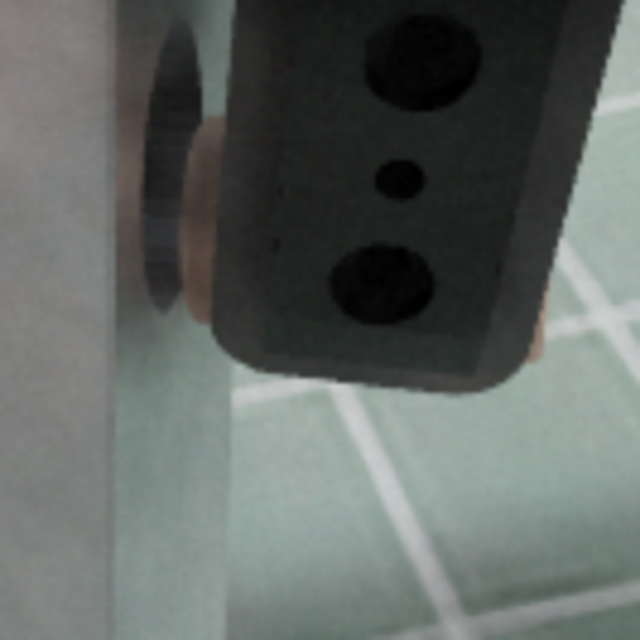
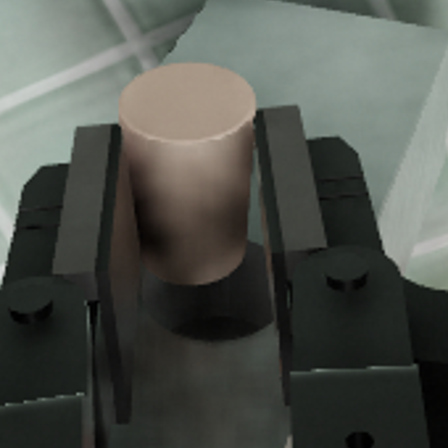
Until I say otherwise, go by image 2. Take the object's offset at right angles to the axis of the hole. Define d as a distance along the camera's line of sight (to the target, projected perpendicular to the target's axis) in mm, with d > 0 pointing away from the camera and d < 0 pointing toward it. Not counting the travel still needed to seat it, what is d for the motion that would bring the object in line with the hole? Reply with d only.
-7.0

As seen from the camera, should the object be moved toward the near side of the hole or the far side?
near

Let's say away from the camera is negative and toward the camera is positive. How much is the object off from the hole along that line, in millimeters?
-7.0 mm

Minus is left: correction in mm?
3.3 mm

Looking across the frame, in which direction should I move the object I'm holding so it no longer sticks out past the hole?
To the right.

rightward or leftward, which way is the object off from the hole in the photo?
leftward
